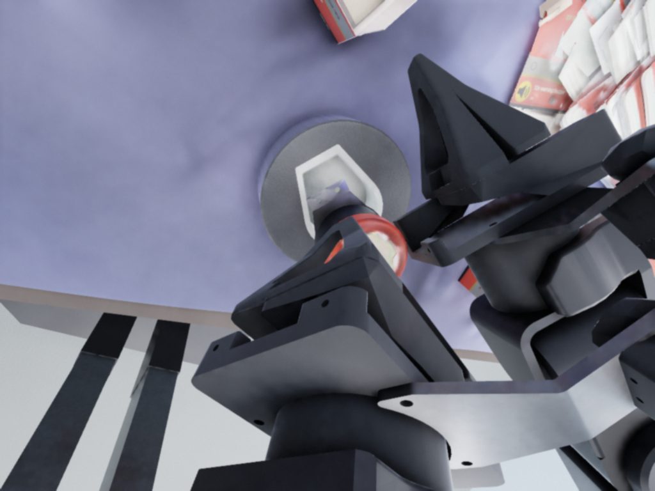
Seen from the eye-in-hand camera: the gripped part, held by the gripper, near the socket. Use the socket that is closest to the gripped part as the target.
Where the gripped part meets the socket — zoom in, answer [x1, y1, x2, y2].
[240, 100, 460, 320]
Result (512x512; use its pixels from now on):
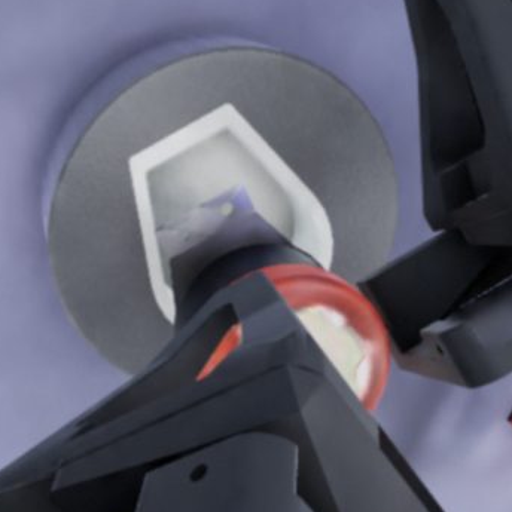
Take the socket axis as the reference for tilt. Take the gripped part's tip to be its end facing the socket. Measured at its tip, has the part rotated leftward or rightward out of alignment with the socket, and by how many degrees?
Rightward, 3°
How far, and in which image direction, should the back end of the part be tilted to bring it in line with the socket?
3° to the right
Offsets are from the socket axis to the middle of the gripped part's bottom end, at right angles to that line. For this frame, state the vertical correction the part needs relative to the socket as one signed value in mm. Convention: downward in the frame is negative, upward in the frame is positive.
+8.2 mm
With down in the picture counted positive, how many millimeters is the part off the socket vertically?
8.2 mm
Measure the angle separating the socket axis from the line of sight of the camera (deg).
26°
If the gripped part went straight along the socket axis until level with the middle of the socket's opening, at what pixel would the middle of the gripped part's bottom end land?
(220, 264)
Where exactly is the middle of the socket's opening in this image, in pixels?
(232, 240)
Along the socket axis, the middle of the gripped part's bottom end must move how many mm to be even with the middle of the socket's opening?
30.0 mm
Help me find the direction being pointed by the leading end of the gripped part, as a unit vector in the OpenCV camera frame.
[-0.18, -0.38, 0.91]
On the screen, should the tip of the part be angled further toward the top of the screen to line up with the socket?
Yes
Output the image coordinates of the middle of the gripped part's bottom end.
(246, 301)
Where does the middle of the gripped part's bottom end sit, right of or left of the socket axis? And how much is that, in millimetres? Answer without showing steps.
left, 4.3 mm
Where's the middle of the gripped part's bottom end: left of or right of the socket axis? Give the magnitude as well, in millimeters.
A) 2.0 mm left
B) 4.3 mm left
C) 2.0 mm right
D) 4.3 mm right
B
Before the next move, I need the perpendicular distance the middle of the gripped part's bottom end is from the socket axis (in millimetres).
9.2 mm
